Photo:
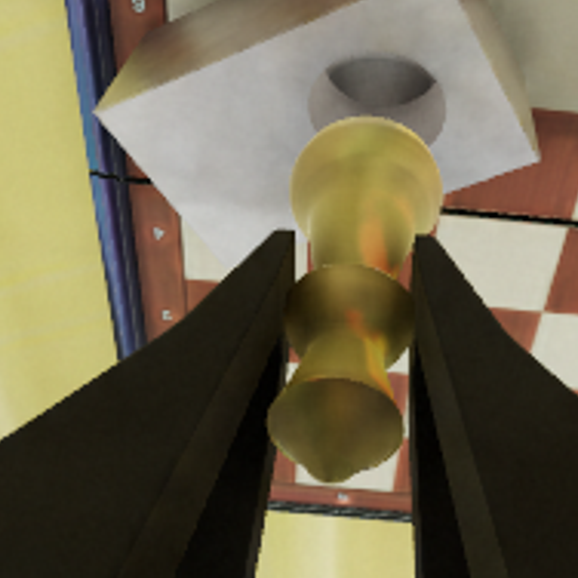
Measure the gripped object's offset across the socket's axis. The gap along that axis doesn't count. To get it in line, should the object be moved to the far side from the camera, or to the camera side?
To the camera side, 1.7 mm.
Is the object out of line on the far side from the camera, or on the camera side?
On the far side from the camera, 1.7 mm.
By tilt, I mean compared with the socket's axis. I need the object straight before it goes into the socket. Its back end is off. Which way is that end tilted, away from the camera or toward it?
Toward the camera.
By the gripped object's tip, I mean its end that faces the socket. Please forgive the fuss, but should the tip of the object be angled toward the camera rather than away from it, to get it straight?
Yes
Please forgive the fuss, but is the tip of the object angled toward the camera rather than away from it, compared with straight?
No
